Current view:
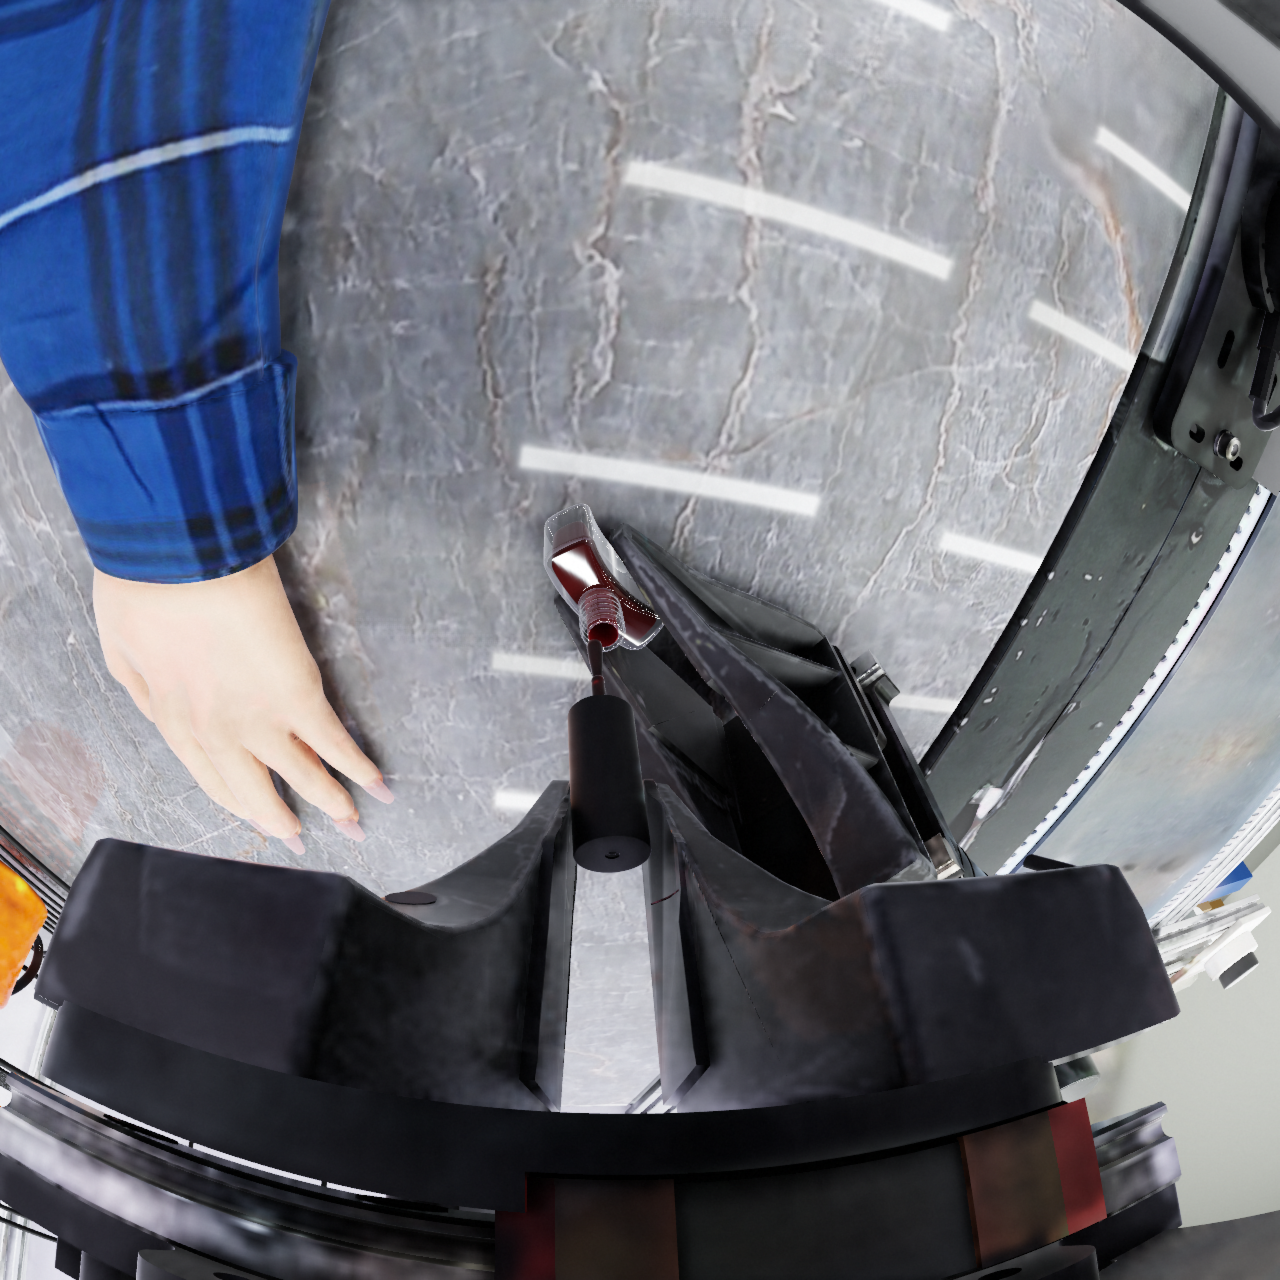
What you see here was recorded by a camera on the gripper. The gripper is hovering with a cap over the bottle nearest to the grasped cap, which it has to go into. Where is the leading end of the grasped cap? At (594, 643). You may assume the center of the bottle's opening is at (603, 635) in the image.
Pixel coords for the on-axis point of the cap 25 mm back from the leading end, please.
(599, 717)
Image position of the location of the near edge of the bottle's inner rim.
(602, 623)
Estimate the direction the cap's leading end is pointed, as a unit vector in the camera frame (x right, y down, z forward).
[-0.10, -0.66, 0.74]
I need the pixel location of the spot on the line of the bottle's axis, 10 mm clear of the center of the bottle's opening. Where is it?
(605, 658)
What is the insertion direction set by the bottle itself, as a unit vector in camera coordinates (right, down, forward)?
[-0.09, -0.59, 0.80]
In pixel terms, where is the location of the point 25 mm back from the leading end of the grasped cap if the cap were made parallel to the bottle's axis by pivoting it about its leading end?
(598, 709)
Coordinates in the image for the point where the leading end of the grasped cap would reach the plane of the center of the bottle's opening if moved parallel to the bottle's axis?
(593, 635)
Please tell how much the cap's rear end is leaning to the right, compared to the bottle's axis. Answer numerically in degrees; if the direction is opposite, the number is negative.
0
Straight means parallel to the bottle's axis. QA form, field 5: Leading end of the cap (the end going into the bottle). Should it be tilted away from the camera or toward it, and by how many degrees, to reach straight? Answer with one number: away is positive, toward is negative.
6°
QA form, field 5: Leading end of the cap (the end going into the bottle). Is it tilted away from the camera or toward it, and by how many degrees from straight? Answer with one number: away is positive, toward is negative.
-6°
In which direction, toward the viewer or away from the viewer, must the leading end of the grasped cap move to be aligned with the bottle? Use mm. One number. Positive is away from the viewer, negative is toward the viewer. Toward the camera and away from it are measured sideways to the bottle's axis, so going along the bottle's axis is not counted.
0.0
